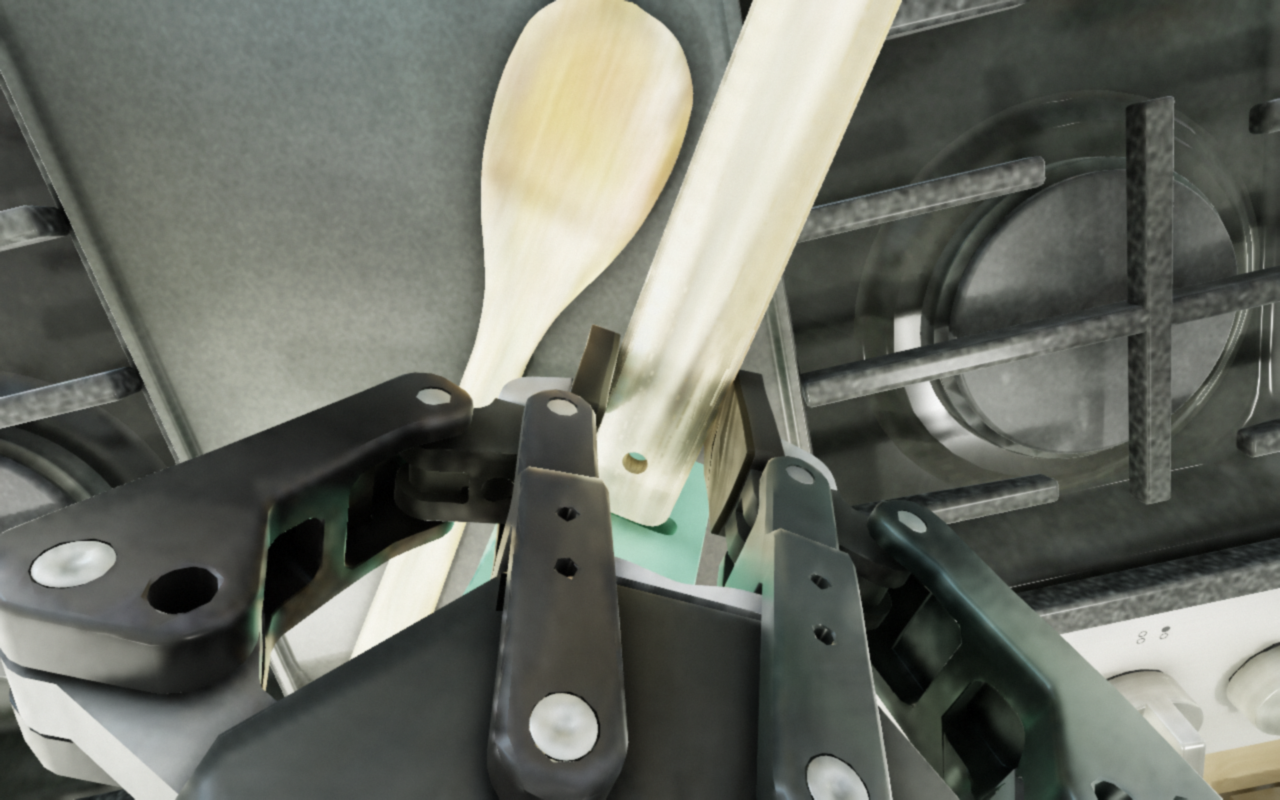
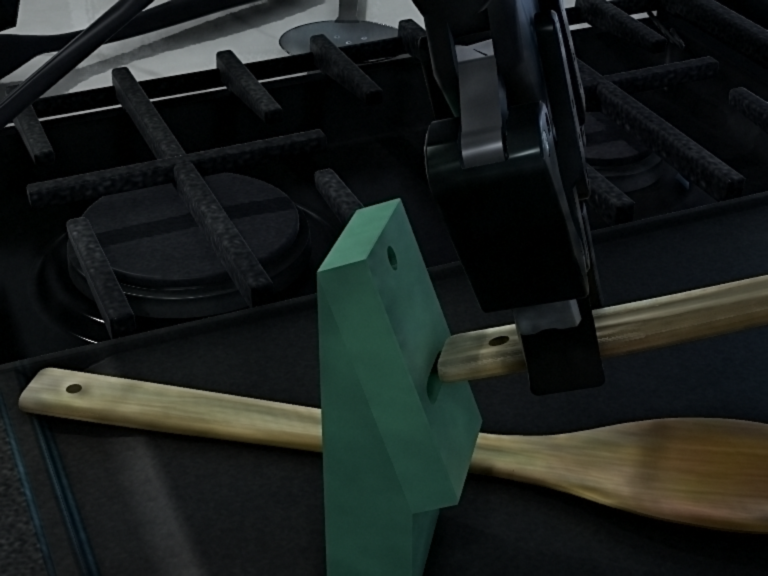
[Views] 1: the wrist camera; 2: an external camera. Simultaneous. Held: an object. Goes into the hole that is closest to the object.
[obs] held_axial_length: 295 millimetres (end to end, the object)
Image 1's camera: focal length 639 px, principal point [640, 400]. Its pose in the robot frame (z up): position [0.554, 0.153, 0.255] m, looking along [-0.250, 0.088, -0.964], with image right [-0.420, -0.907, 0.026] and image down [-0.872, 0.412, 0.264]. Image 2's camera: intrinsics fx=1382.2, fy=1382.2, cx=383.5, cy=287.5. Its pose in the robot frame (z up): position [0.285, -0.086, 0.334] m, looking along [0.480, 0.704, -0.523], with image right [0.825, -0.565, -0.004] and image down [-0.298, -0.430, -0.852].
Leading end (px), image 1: [616, 506]
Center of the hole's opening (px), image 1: [629, 510]
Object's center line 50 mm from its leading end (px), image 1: [679, 352]
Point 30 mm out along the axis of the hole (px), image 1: [665, 429]
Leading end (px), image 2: [443, 359]
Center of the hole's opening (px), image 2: [436, 376]
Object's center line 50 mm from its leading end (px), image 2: [607, 322]
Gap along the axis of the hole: 2.7 mm
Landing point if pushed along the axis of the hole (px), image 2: [435, 361]
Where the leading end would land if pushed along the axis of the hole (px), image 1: [613, 513]
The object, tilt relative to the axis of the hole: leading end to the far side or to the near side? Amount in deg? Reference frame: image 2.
Near side, 1.0°
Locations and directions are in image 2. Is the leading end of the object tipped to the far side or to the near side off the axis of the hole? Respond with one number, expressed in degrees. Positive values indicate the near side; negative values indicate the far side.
1.0
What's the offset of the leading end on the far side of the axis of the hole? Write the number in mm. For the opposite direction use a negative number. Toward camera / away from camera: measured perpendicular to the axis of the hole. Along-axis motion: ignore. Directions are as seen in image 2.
1.9
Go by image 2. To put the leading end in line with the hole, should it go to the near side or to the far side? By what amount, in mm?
Near side, 1.9 mm
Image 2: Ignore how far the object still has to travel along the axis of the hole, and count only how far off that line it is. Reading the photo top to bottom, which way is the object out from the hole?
Toward the top
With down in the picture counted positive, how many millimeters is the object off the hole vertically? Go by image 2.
-4.3 mm
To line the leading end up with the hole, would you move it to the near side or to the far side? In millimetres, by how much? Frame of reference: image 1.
Far side, 3.4 mm
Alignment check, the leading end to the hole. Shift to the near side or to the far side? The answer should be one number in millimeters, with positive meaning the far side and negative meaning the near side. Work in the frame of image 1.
3.4
